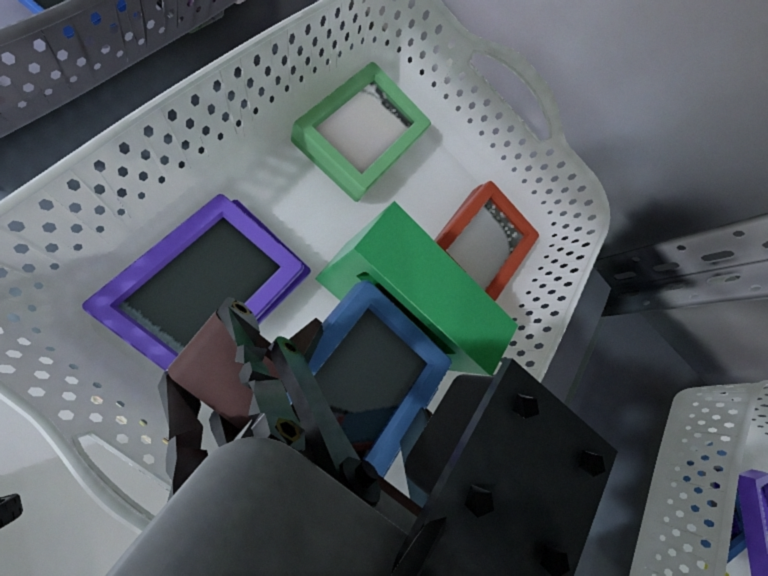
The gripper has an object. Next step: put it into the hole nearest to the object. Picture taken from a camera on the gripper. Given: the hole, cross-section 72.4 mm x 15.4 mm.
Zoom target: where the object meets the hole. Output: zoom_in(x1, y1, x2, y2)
zoom_in(290, 200, 550, 460)
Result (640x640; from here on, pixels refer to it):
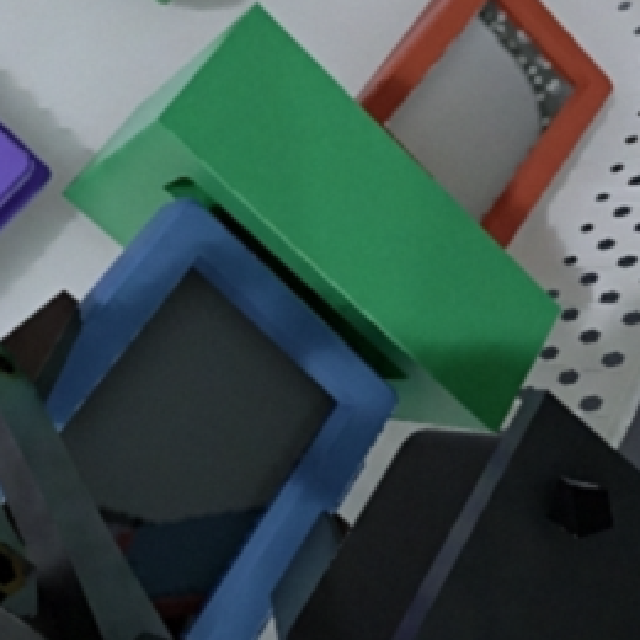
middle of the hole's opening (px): (287, 284)
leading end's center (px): (289, 299)
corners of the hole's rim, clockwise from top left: (162, 186), (186, 173), (412, 380), (374, 378)
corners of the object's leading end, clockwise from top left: (169, 199), (192, 189), (407, 396), (372, 392)
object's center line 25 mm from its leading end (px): (226, 386)
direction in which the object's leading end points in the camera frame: [0.58, -0.73, 0.37]
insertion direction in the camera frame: [0.56, -0.74, 0.38]
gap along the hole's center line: 3 mm
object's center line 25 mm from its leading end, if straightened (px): (228, 387)
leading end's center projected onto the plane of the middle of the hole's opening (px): (297, 287)
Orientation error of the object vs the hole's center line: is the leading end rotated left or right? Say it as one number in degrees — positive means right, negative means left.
+1
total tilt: 1°
